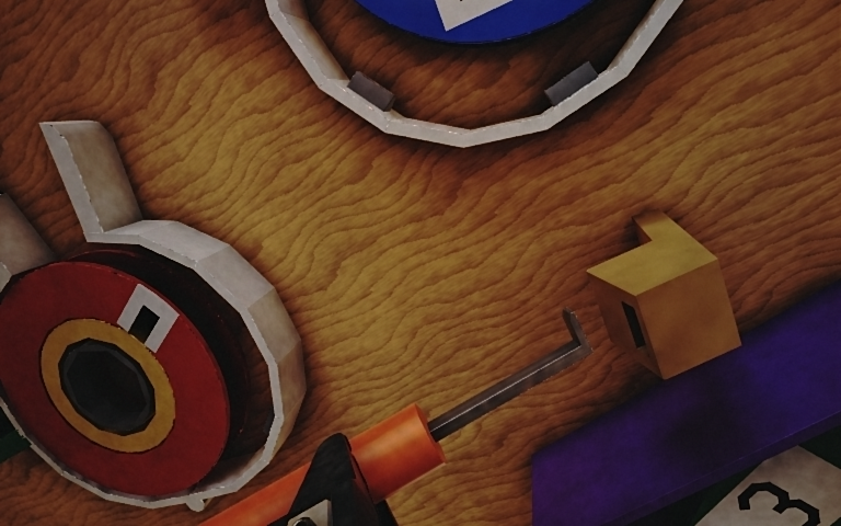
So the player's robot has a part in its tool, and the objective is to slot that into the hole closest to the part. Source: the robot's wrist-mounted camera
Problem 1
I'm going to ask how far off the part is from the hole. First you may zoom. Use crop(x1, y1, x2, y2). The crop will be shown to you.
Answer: crop(410, 176, 760, 526)
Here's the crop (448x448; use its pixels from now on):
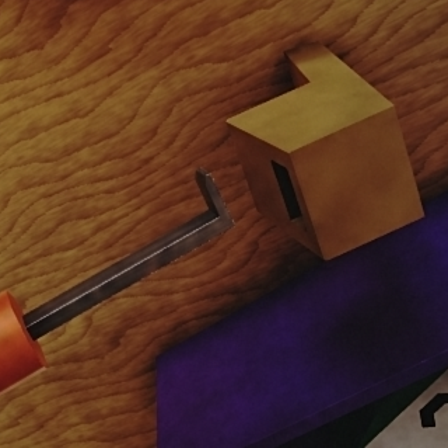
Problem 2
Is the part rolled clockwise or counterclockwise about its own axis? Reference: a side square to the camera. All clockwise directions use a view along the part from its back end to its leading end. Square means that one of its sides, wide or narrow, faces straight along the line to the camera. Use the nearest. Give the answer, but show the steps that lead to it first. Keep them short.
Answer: Across its leading end, its midline runs from (206, 168) to (230, 221)
Square to the camera, that would run from (200, 167) to (237, 224)
So it's rolled about 30° clockwise
Final answer: Clockwise
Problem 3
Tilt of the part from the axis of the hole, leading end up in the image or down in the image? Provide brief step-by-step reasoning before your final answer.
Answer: Leading end at (218, 195)
50 mm back along its center line: (17, 310)
If it were straight, that would be at (7, 290)
The difference has a component of 22.3 px down in the image
At about 4.86 px/mm, that's 22.3 / 4.86 = 4.6 mm
Its back end leans asin(4.6 / 50) = 5° that way, so its leading end points up in the image
Final answer: Up
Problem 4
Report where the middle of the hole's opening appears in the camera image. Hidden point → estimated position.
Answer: (288, 195)
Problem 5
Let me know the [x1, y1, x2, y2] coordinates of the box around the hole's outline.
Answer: [270, 159, 307, 233]
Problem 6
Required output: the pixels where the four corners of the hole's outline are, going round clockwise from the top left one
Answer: (270, 159), (286, 168), (307, 233), (291, 221)
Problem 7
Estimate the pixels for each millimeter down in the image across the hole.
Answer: 5.0
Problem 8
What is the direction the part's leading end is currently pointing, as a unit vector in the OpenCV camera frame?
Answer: [0.87, -0.48, 0.04]
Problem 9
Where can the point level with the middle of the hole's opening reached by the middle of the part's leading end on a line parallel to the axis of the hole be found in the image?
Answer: (271, 172)
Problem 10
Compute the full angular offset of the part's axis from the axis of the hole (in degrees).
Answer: 5°
